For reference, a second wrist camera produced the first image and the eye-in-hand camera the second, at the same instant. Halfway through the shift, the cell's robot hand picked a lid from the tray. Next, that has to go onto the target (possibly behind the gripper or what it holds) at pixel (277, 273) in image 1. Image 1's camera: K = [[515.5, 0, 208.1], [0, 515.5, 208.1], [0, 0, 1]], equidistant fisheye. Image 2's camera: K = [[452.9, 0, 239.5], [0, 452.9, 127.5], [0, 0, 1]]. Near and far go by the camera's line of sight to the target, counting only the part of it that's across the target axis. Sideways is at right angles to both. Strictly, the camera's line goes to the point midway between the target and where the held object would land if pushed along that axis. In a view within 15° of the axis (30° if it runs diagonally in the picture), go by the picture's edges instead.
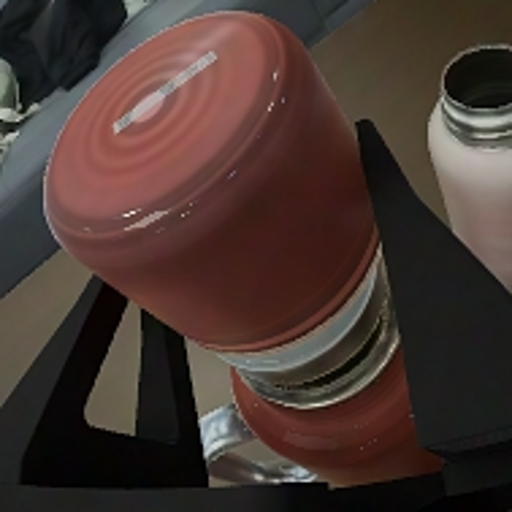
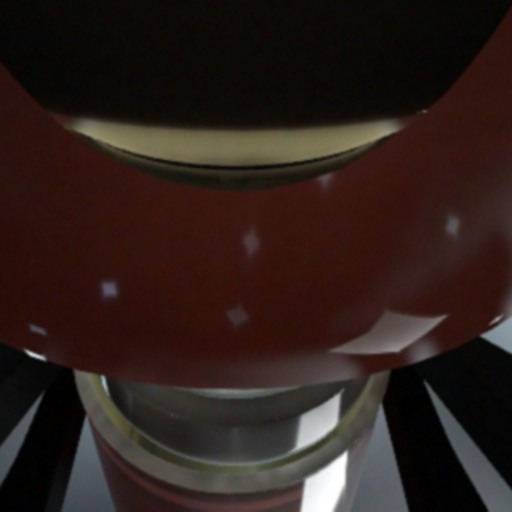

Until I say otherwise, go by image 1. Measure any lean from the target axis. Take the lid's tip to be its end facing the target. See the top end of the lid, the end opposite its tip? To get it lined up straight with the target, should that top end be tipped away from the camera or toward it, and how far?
Away from the camera, 3.1 degrees.
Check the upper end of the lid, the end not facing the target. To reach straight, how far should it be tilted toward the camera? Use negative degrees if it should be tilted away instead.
-3.1°
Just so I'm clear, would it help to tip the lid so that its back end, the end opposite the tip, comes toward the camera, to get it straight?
No
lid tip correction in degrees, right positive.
-2.4
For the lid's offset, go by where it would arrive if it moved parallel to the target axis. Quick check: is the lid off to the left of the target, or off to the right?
It's off to the right.
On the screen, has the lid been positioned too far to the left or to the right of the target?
It has been positioned too far to the right.
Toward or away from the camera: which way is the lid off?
Away from the camera
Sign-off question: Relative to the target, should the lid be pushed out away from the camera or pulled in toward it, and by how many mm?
In toward the camera, 5.3 mm
